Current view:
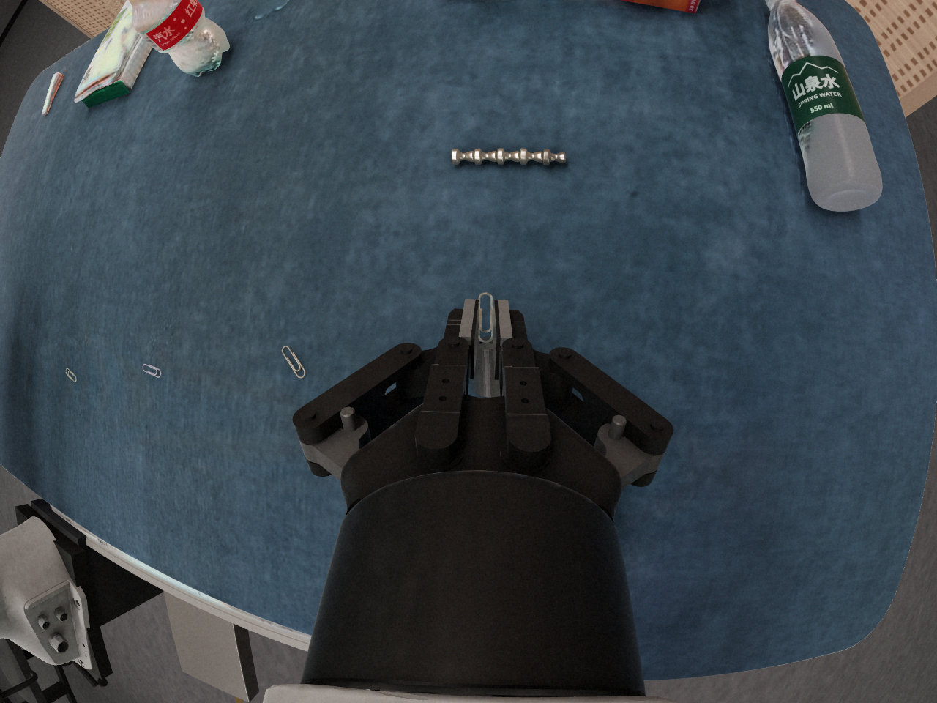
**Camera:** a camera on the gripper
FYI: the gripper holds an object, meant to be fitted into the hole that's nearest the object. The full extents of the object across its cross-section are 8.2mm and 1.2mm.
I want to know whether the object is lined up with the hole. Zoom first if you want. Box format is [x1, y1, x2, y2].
[420, 290, 520, 390]
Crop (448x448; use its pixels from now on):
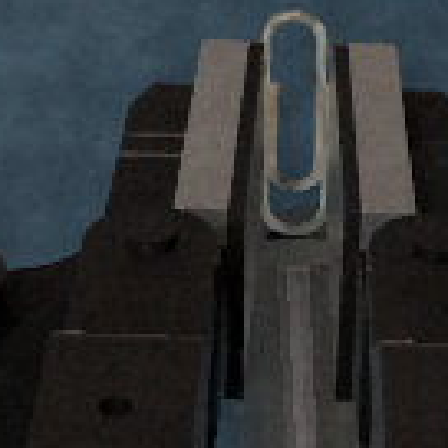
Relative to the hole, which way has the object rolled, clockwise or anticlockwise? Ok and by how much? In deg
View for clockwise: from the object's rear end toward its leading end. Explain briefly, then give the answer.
Across its leading end, its midline runs from (265,233) to (320,235)
Matched to the hole, that would run from (265,232) to (320,235)
So it's rolled about 2° anticlockwise
So: anticlockwise, 2°
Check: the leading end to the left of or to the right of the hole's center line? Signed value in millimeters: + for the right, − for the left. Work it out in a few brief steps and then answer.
Leading end at (293,234), hole at (307,234)
Gap along the axis ≈ 0.8 mm
Pushed straight in, it lands at (293,240)
Its miss has a component of 14.1 px to the left
Scale that way ≈ 8.71 px/mm
Offset = 14.1 / 8.71 = 1.6 mm
So: -1.6
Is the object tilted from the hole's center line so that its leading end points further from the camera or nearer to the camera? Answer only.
further
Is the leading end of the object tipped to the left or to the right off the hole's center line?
left
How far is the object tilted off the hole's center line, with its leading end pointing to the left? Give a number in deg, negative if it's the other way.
4
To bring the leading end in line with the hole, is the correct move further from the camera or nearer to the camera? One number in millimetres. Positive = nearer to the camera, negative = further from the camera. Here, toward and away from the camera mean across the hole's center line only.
-1.5
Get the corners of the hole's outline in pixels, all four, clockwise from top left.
(267,231), (349,229), (348,238), (265,239)
